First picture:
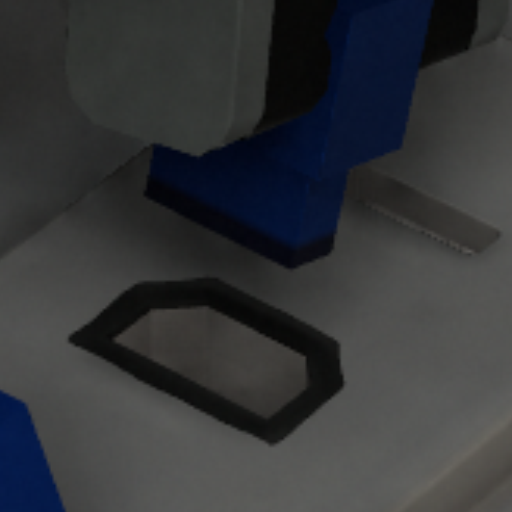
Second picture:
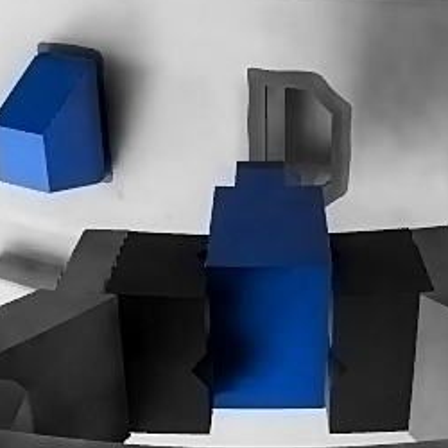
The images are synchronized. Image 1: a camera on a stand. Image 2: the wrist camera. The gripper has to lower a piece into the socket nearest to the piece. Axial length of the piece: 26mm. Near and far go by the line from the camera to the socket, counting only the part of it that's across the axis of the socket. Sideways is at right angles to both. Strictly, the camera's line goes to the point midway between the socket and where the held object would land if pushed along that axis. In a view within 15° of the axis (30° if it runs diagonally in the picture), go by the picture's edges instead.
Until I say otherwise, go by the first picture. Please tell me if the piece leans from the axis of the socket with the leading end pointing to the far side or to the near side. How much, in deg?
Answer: Near side, 12.5 degrees
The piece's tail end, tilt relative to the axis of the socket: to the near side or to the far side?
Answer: Far side
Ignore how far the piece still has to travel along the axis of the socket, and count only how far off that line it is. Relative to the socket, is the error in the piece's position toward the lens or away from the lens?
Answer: Toward the lens
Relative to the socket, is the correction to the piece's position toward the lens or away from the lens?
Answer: Away from the lens
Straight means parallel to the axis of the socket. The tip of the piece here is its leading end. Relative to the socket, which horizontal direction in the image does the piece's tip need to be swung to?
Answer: Right
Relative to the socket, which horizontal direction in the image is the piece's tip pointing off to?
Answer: Left
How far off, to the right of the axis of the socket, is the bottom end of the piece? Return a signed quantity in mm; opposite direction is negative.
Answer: +2
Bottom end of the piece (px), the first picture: (244, 221)
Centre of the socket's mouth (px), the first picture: (222, 350)
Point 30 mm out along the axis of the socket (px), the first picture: (222, 81)
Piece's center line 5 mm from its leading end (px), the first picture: (255, 170)
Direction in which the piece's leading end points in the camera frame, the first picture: [-0.16, 0.88, 0.45]
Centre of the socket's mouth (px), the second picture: (298, 146)
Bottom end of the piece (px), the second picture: (269, 214)
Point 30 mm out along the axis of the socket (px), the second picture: (233, 258)
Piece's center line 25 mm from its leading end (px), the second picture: (269, 337)
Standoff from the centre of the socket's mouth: 16 mm
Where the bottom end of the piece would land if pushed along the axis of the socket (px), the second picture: (298, 160)
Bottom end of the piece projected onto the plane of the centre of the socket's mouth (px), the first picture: (244, 361)
